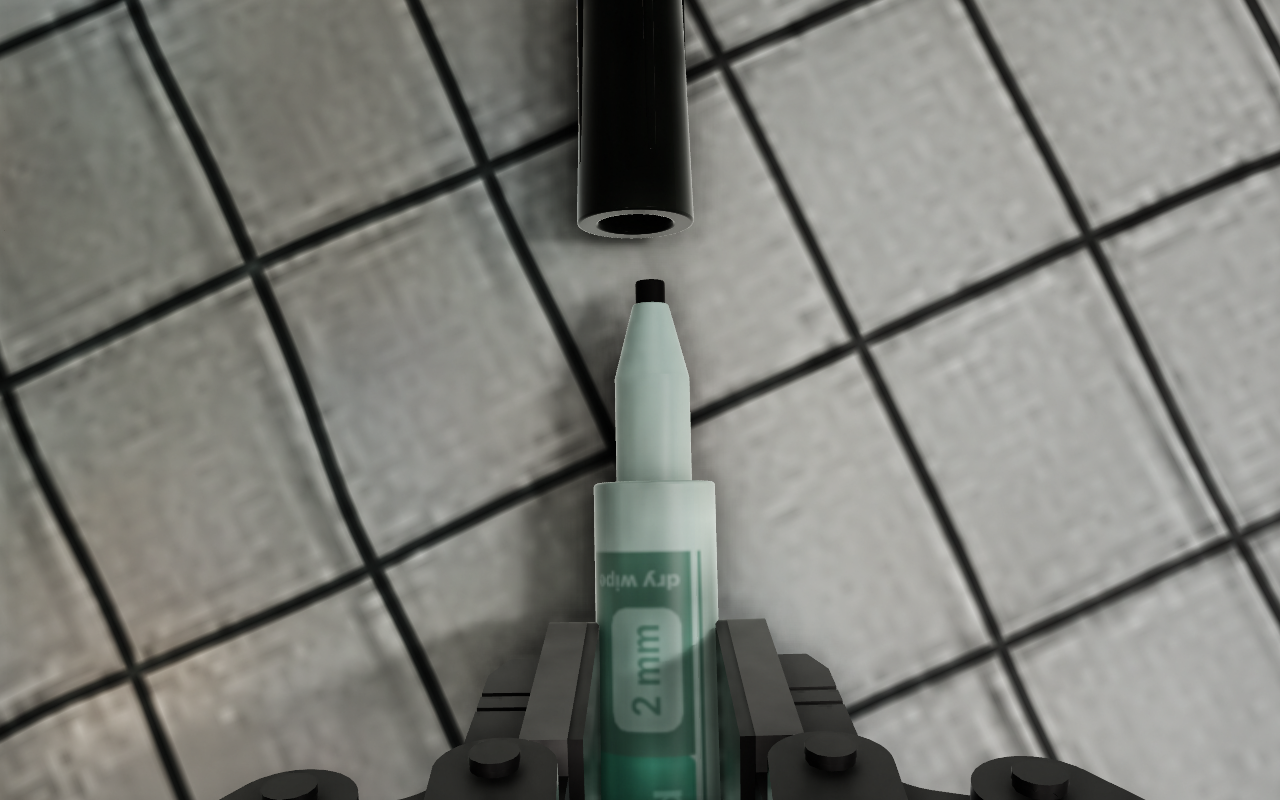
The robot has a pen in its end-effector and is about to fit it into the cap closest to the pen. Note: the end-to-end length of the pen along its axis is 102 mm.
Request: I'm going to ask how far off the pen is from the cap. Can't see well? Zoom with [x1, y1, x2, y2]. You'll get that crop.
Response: [420, 60, 820, 460]
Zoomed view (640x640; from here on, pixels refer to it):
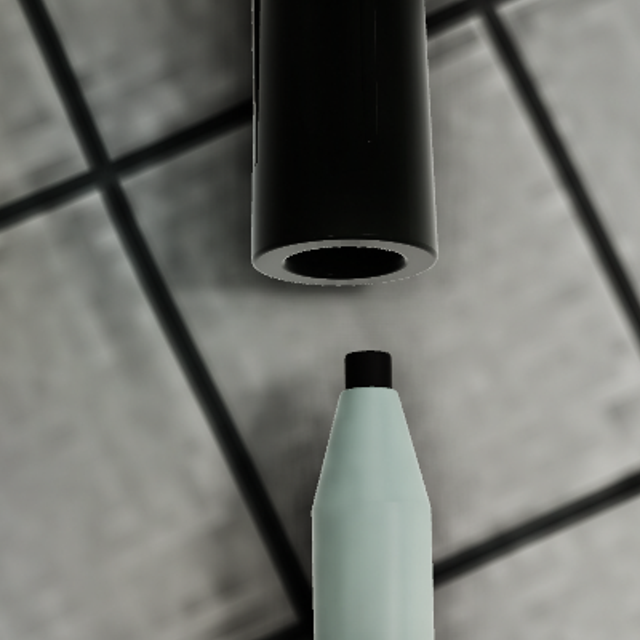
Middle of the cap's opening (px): (344, 263)
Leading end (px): (368, 355)
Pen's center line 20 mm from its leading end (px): (372, 590)
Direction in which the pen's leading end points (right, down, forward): [-0.02, -0.99, 0.11]
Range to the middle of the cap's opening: 16.1 cm
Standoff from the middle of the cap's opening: 8 mm
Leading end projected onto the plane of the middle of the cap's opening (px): (366, 263)
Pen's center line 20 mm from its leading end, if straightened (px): (373, 590)
